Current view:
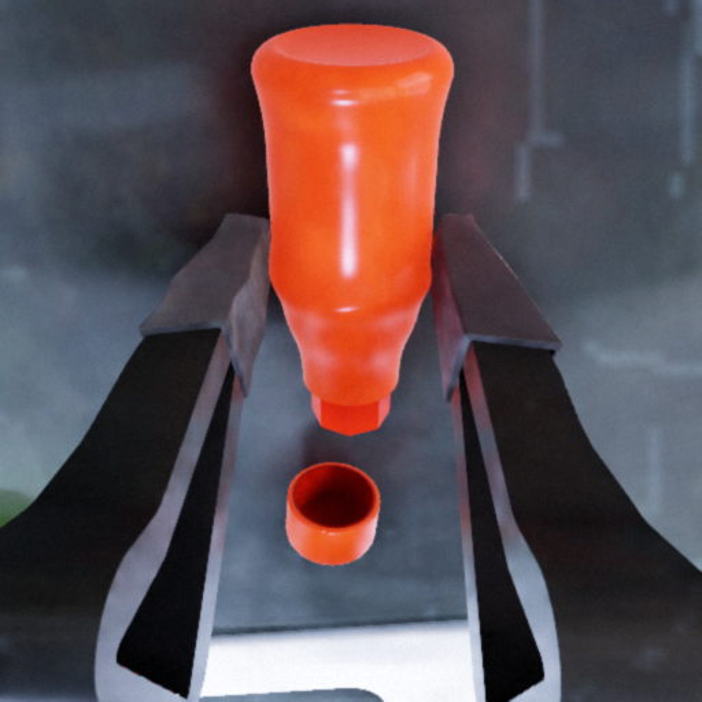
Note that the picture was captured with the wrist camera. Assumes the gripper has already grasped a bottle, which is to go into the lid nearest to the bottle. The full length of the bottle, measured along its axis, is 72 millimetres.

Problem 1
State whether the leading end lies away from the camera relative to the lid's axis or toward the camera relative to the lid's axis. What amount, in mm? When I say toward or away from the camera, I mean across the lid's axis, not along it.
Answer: 4 mm away
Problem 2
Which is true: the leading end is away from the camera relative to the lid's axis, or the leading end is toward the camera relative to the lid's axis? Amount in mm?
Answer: 4 mm away
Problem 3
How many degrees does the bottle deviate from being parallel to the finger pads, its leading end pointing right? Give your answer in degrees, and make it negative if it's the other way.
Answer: -1
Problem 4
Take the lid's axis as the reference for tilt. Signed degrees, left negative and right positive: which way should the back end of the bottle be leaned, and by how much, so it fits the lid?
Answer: +5°
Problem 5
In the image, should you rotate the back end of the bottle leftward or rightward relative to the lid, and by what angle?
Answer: Rightward, 5°
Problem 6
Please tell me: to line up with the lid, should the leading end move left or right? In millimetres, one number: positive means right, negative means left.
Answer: -1
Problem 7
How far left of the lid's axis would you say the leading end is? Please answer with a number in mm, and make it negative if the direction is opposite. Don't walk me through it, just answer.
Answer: -1
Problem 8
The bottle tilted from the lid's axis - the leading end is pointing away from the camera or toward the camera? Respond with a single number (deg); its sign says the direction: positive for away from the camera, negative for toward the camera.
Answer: -1
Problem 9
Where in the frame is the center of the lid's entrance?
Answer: (334, 495)
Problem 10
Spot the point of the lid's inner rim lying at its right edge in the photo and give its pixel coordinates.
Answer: (373, 499)
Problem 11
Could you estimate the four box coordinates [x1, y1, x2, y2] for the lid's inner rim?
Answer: [295, 466, 373, 526]
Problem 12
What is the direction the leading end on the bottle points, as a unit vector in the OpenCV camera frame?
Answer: [0.00, 0.81, 0.59]
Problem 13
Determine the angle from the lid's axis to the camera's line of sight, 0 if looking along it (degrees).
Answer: 42
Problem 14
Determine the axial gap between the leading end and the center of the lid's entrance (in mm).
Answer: 21
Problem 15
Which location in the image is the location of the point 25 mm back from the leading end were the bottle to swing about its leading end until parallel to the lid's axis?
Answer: (362, 309)
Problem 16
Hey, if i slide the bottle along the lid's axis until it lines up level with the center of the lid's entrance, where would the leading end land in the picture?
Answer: (342, 481)
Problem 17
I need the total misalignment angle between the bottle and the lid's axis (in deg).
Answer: 5
